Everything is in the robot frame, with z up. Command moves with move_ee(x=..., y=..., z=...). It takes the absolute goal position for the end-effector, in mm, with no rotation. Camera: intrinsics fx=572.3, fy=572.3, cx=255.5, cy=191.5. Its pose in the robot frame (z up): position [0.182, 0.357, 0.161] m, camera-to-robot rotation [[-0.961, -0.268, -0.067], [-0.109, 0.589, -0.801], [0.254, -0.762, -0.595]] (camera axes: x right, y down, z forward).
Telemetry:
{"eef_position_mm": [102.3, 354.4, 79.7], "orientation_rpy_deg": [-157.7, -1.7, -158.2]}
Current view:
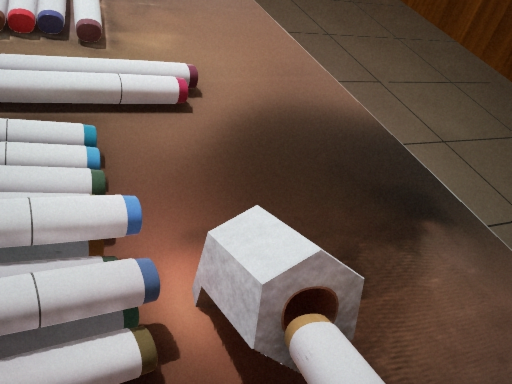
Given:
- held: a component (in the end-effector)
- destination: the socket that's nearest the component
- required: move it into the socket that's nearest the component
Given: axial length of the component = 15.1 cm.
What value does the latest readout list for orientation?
[-157.7, -1.7, -158.2]
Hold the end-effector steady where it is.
move_ee(x=102.3, y=354.4, z=79.7)
